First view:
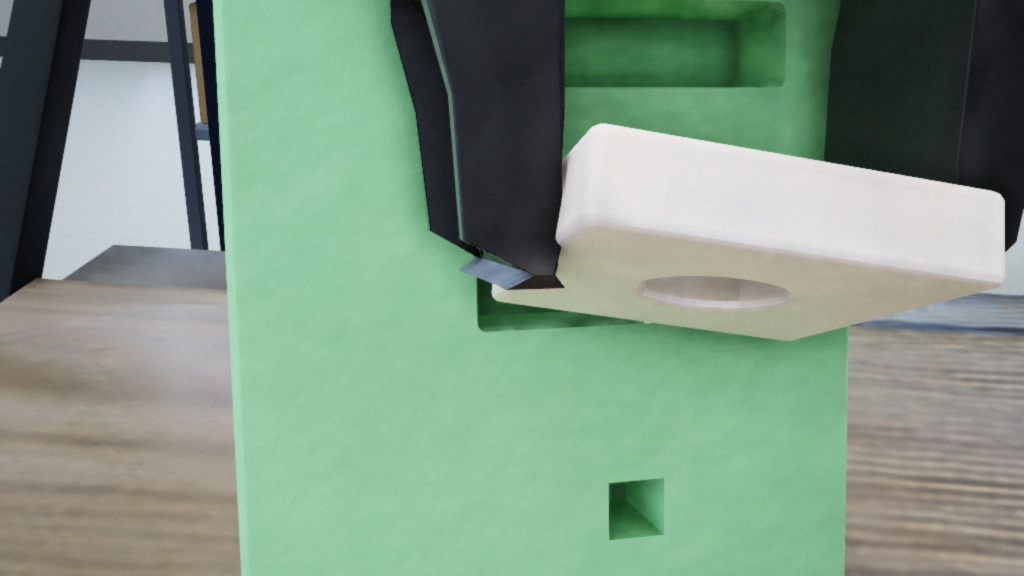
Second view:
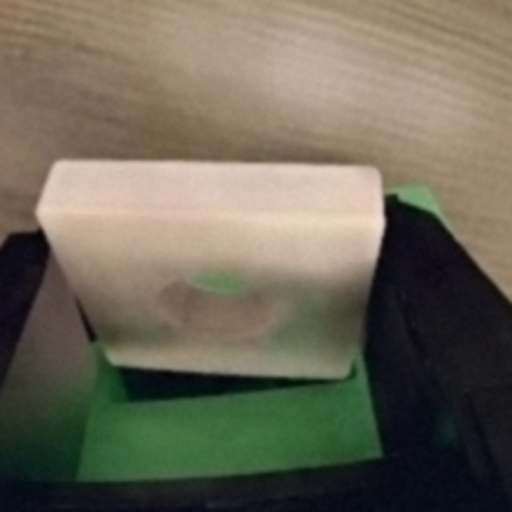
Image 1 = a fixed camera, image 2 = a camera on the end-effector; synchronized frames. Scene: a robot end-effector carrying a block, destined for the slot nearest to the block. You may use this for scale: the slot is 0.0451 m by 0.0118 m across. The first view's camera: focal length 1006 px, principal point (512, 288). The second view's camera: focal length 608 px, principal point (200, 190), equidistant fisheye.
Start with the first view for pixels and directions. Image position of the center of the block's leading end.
(646, 287)

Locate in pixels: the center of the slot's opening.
(635, 281)

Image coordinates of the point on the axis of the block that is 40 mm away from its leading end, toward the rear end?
(791, 216)

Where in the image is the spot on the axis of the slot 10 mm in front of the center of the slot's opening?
(662, 289)

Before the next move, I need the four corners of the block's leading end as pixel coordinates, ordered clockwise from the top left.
(496, 229), (793, 274), (790, 343), (488, 301)

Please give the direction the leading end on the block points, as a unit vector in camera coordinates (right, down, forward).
[-0.22, 0.17, 0.96]

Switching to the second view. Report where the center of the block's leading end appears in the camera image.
(228, 351)

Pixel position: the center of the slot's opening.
(230, 369)

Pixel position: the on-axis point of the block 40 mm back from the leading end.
(206, 209)

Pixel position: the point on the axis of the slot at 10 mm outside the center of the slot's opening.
(226, 332)

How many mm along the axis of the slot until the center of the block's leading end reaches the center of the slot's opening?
4.4 mm

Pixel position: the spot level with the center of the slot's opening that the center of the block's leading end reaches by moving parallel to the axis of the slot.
(230, 367)

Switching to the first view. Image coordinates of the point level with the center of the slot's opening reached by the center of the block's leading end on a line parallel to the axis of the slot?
(635, 284)

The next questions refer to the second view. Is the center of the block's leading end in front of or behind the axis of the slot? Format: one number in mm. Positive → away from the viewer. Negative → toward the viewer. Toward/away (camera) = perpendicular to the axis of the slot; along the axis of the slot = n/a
+0.4

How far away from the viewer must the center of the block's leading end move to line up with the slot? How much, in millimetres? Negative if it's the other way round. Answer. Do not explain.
-0.4

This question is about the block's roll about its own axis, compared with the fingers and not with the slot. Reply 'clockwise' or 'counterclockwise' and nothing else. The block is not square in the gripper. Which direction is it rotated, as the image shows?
clockwise

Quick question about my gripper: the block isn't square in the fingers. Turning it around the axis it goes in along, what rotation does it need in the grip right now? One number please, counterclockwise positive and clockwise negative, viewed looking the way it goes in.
10°

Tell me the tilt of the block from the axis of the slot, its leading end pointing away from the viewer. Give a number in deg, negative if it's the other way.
+16

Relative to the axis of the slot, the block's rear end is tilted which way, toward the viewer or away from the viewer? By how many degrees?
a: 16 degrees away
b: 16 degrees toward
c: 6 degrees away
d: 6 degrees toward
b

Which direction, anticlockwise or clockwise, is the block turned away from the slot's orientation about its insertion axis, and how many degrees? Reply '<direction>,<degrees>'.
clockwise,10

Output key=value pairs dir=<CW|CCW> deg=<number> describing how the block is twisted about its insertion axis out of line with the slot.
dir=CW deg=10
